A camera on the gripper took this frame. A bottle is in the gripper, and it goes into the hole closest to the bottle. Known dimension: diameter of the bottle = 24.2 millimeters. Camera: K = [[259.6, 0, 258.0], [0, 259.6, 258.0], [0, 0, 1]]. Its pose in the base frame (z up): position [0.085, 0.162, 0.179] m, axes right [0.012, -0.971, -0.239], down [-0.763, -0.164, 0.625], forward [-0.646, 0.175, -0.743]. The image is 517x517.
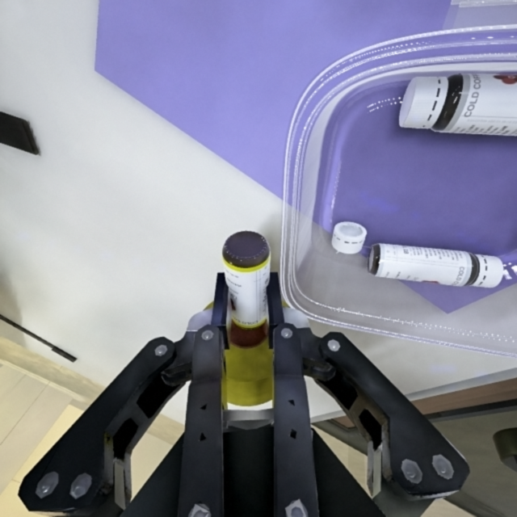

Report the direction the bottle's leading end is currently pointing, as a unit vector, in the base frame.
[-0.99, 0.01, -0.10]
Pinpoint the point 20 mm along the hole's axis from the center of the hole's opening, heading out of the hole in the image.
(245, 310)
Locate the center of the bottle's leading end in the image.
(249, 320)
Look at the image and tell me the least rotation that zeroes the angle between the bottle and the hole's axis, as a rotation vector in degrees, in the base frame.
[0, 6, 2]
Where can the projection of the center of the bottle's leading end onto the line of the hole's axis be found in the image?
(246, 317)
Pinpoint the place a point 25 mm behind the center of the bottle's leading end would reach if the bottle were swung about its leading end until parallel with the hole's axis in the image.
(248, 295)
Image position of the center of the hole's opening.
(246, 328)
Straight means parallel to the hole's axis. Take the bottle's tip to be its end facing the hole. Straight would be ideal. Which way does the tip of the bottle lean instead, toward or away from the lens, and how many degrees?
Away from the lens, 6°
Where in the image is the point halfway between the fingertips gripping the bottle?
(248, 283)
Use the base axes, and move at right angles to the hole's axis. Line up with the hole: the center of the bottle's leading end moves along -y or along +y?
+y
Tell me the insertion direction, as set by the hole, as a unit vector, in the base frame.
[-1.00, -0.02, 0.00]
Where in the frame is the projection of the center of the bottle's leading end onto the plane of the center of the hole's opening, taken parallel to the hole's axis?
(250, 330)
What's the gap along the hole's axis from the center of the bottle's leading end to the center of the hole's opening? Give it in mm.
12.1 mm
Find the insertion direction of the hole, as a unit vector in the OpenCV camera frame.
[0.01, 0.77, 0.64]
